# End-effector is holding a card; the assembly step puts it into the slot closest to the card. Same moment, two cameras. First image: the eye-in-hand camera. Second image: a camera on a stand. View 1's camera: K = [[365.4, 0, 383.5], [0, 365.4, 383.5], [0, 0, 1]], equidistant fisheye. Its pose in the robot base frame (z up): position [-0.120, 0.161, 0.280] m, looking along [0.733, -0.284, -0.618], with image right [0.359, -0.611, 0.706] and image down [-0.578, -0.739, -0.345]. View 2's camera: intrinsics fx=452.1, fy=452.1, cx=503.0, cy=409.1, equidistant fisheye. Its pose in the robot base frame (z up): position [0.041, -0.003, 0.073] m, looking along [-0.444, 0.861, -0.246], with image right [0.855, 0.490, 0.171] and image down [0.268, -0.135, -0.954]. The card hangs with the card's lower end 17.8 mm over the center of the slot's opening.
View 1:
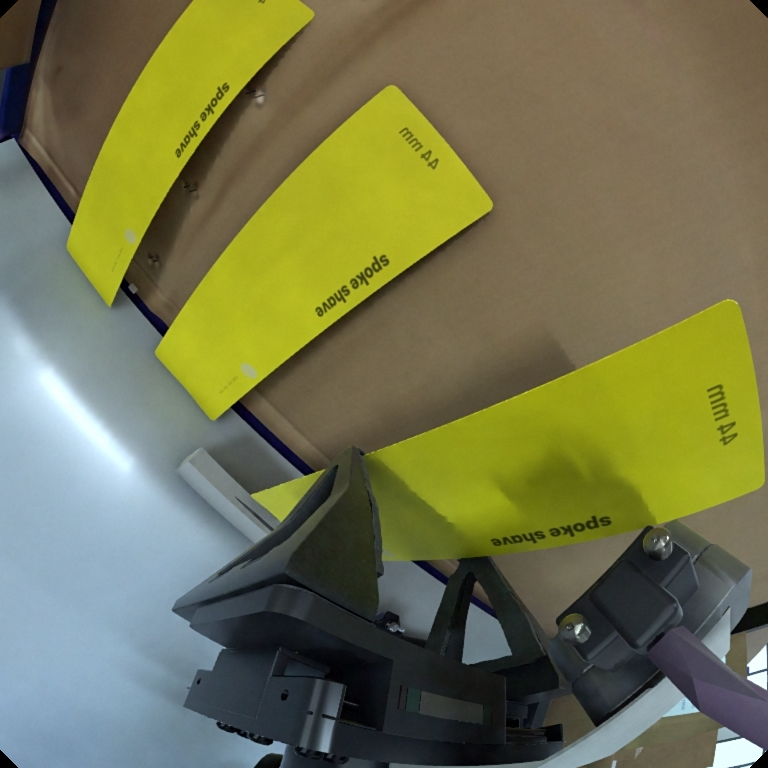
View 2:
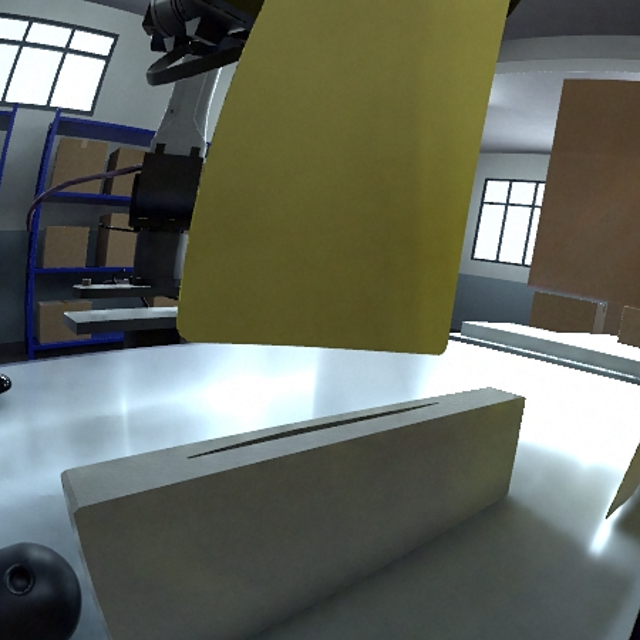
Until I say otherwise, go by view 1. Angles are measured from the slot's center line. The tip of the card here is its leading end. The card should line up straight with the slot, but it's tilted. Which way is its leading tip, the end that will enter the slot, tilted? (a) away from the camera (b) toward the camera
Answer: a
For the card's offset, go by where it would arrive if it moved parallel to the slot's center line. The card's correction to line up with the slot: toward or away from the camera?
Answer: Toward
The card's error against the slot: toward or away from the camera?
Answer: Away
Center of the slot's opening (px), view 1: [273, 530]
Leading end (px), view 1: [290, 530]
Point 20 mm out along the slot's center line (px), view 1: [287, 530]
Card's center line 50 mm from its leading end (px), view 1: [327, 526]
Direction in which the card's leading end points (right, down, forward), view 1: [-0.63, 0.37, 0.69]
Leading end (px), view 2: [341, 349]
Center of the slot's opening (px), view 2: [338, 423]
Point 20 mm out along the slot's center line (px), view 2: [346, 336]
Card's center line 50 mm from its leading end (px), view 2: [382, 127]
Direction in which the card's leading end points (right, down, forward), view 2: [-0.15, 0.98, 0.14]
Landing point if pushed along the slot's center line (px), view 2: [334, 428]
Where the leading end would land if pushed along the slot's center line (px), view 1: [278, 530]
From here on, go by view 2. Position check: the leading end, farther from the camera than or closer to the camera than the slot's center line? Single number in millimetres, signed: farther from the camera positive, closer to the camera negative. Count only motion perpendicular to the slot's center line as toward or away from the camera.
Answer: -4.1
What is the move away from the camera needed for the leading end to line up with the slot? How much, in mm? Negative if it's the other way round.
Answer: 4.1
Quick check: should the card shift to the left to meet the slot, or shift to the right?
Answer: It should shift to the right.
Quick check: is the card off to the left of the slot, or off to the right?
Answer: It's off to the left.
